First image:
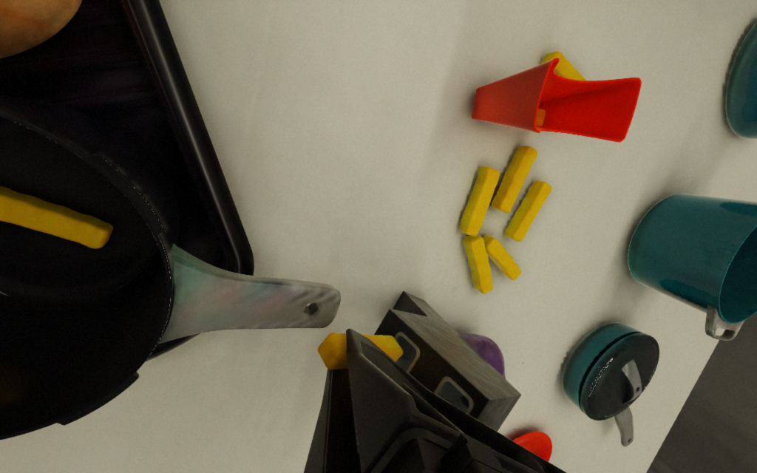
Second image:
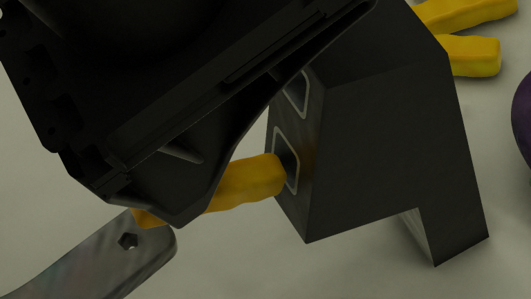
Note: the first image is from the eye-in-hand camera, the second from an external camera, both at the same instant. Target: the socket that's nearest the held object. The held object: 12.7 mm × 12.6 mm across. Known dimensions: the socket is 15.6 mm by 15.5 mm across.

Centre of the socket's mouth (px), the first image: (401, 354)
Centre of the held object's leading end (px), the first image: (393, 350)
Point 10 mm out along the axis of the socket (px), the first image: (390, 353)
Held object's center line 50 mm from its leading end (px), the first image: (332, 351)
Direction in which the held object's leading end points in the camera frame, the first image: [0.57, 0.25, 0.78]
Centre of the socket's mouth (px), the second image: (285, 160)
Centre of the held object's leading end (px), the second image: (280, 172)
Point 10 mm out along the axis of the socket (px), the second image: (258, 168)
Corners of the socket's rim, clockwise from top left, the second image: (276, 128), (297, 159), (293, 191), (272, 161)
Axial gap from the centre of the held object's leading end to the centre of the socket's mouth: 2.1 mm
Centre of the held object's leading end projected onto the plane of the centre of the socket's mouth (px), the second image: (285, 171)
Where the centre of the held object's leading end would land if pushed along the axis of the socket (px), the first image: (395, 350)
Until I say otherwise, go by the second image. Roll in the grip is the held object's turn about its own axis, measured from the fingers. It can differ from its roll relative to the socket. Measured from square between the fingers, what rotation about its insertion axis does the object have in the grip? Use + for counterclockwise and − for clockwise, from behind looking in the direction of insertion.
-6°
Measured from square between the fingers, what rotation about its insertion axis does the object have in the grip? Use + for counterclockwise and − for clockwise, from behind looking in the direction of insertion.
-6°
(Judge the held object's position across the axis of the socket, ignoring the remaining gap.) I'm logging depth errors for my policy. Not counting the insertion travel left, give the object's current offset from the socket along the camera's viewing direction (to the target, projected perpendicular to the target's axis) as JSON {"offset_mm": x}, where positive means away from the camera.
{"offset_mm": 2.6}
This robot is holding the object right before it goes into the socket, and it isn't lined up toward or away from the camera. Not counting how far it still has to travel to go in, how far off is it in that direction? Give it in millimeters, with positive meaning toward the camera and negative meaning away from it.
-2.6 mm
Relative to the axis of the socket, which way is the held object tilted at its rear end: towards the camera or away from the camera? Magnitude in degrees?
Towards, 3°
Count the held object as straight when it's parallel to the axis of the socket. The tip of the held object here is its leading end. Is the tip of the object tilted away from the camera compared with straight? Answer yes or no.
yes
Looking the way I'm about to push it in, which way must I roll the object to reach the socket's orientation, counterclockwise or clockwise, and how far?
Counterclockwise, 11°.
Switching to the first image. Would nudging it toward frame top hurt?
Yes
